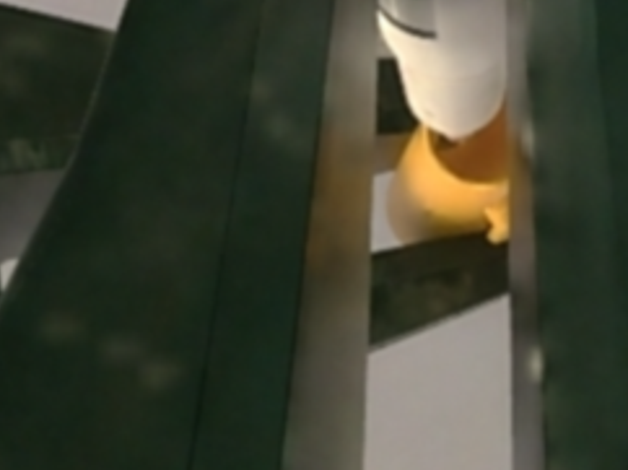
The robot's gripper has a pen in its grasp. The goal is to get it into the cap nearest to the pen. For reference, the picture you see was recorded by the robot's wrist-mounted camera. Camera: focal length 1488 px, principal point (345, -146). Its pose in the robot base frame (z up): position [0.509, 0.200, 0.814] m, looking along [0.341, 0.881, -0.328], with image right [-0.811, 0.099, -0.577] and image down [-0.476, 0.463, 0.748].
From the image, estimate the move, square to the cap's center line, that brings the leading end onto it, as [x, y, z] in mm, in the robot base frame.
[-1.7, 0.3, -1.7]
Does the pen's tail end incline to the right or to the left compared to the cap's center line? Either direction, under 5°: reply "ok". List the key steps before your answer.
Leading end at (458, 132)
30 mm back along its center line: (452, 36)
If it were straight, that would be at (505, 42)
The difference has a component of 53.0 px to the left
At about 13.69 px/mm, that's 53.0 / 13.69 = 3.9 mm
Its tail end leans asin(3.9 / 30) = 7° that way, so its leading end points to the right
Answer: Left
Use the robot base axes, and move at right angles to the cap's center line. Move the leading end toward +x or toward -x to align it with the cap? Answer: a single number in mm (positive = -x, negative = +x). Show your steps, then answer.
Move to the right ≈ 2.3 mm, along [-0.80, 0.14, -0.58]
Move toward the bottom of the picture ≈ -0.4 mm, along [-0.57, 0.08, 0.82]
x: 2.3 × -0.8 + -0.4 × -0.57 = -1.6 mm
Answer: 1.6
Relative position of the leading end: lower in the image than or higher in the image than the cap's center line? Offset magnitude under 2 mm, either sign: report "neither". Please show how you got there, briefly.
Leading end at (458, 132), cap at (481, 131)
Gap along the axis ≈ 1.2 mm
Pushed straight in, it lands at (456, 134)
Its miss has a component of 4.2 px toward the bottom of the picture
Scale that way ≈ 10.81 px/mm
Offset = 4.2 / 10.81 = 0.4 mm
Answer: neither
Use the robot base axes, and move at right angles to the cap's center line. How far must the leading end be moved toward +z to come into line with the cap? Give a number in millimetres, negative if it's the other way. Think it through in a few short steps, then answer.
Move to the right ≈ 2.3 mm, along [-0.80, 0.14, -0.58]
Move toward the bottom of the picture ≈ -0.4 mm, along [-0.57, 0.08, 0.82]
z: 2.3 × -0.58 + -0.4 × 0.82 = -1.7 mm
Answer: -1.7
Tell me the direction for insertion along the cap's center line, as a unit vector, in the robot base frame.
[0.17, 0.99, 0.02]
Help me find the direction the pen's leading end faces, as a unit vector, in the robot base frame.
[0.05, 1.00, -0.05]
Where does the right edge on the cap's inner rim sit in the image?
(530, 131)
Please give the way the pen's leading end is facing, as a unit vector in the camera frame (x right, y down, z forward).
[0.08, 0.40, 0.91]
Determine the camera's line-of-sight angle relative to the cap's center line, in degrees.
15
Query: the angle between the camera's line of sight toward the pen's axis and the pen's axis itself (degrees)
13
